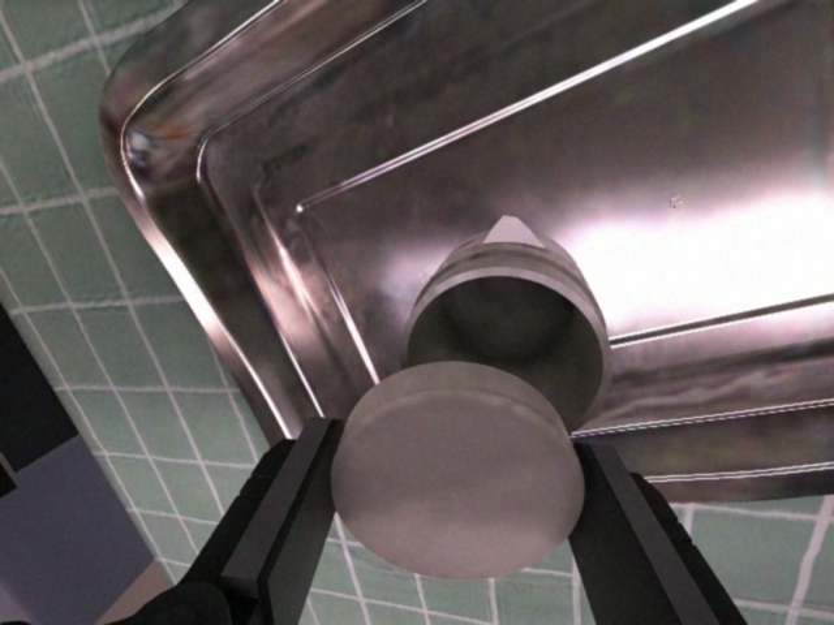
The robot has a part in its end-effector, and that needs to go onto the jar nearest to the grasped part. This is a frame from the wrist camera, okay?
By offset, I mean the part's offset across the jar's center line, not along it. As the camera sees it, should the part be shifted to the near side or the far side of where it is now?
the near side
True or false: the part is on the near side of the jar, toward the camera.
False
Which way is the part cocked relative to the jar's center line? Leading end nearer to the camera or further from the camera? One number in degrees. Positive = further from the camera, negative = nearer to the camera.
+1
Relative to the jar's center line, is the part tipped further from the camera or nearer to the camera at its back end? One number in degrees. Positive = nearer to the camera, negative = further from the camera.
+1
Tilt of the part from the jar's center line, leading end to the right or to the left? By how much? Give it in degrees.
10° left
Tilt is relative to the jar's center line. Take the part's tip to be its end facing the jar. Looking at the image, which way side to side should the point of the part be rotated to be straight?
Right
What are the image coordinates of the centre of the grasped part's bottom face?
[452, 458]
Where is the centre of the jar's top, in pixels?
[498, 367]
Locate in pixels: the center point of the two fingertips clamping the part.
[452, 471]
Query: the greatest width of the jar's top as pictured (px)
213
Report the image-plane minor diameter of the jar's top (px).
180
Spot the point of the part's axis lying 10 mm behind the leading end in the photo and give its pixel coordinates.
[453, 493]
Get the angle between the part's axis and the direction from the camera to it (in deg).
44
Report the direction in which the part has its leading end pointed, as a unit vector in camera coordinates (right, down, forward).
[0.08, -0.37, 0.92]
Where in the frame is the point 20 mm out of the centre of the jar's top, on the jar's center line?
[491, 425]
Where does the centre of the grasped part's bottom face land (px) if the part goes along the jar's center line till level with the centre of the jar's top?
[456, 442]
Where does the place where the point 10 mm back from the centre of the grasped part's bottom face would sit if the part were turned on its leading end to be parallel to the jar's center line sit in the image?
[445, 492]
